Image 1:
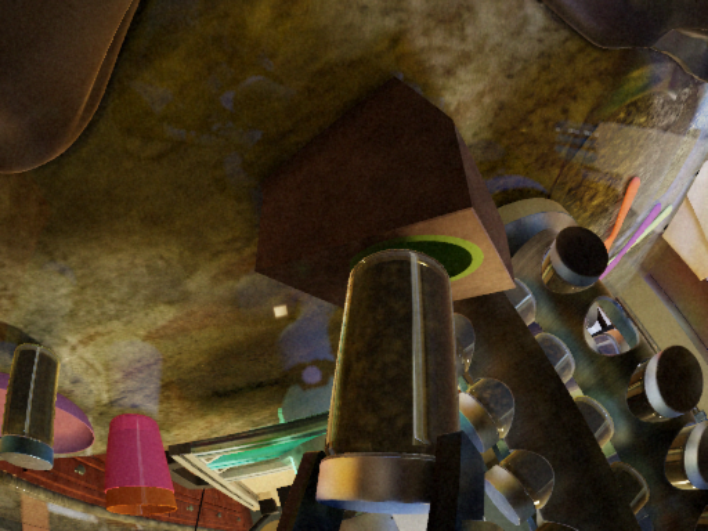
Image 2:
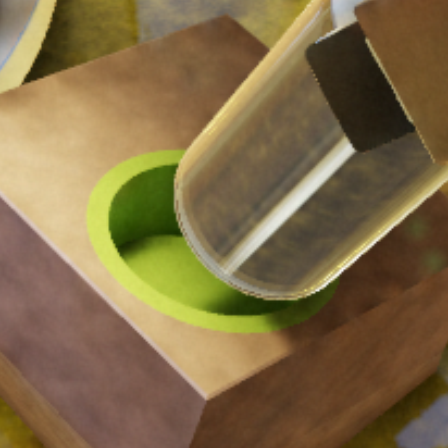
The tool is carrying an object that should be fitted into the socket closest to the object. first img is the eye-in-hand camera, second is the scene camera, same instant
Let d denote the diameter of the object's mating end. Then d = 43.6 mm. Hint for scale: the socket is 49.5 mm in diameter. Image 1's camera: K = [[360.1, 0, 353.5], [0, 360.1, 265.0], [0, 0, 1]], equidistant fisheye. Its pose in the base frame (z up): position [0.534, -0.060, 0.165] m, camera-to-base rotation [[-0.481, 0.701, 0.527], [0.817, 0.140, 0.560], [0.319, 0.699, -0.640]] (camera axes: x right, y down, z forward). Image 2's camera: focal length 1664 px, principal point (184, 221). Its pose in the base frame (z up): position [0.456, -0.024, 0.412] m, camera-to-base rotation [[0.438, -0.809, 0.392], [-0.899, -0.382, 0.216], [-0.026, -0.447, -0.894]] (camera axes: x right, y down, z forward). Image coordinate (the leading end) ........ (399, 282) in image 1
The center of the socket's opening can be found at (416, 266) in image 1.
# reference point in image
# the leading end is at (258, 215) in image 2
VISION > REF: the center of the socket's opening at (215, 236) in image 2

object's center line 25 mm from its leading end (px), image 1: (398, 331)
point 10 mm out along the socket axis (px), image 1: (418, 287)
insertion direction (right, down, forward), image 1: [-0.01, -0.92, 0.39]
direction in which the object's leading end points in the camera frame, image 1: [0.10, -0.72, 0.68]
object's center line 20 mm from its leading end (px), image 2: (297, 175)
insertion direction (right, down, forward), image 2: [-0.24, 0.72, 0.65]
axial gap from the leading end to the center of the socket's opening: 7.4 mm
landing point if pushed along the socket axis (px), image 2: (249, 239)
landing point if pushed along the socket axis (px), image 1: (398, 266)
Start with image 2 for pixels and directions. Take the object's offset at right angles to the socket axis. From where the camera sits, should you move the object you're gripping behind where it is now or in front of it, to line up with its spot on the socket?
In front
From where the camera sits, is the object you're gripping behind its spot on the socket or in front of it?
Behind
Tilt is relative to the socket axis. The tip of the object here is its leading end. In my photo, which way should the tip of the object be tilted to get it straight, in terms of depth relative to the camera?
Toward the camera
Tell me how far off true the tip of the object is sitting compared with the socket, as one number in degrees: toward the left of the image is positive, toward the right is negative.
14°
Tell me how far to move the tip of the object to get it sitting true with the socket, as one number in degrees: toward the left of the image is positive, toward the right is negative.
-14°
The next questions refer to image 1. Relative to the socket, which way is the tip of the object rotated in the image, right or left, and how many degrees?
Right, 3 degrees
